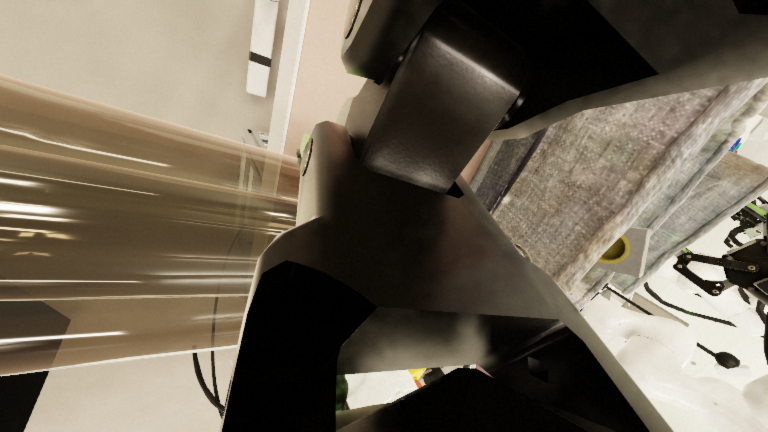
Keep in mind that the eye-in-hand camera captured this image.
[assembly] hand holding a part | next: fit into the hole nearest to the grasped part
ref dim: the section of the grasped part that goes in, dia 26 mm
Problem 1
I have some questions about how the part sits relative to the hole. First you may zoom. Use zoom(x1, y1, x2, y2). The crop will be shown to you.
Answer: zoom(430, 180, 660, 410)
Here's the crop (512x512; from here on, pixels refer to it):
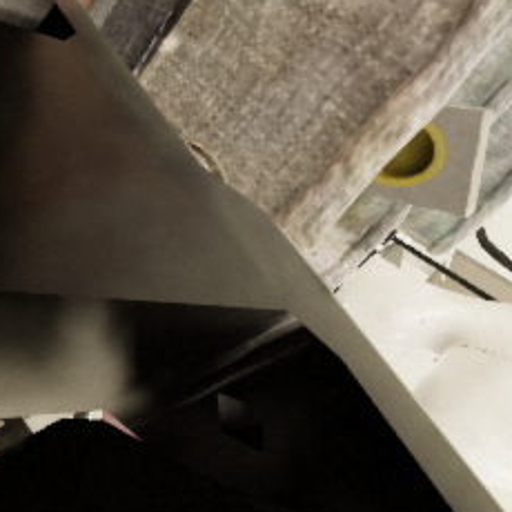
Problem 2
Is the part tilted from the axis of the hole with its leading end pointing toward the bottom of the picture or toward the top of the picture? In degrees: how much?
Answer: Can't tell exactly from this view: somewhere between 10° up and 18° down. I'd look again from closer, or from another side.
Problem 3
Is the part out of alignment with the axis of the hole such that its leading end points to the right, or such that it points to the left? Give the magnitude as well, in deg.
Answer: Can't tell exactly from this view: somewhere between 17° left and 12° right. I'd look again from closer, or from another side.
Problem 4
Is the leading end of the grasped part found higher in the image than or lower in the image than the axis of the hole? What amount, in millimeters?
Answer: Higher, 7 mm
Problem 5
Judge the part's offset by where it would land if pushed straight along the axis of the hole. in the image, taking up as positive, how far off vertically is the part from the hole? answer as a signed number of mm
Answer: +7 mm
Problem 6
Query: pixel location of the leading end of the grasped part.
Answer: (180, 189)
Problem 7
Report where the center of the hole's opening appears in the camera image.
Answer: (391, 147)
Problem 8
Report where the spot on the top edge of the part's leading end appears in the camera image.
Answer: (186, 140)
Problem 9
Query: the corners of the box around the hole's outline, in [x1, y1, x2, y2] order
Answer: [352, 115, 434, 178]
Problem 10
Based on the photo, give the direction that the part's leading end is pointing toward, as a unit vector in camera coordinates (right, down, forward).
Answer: [0.81, 0.16, 0.56]
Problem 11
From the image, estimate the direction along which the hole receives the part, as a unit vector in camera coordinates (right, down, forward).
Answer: [0.81, -0.03, 0.58]
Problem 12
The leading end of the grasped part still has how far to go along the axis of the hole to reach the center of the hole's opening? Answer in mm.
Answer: Unclear from this far: probably 169 to 204 mm. A closer look would help.
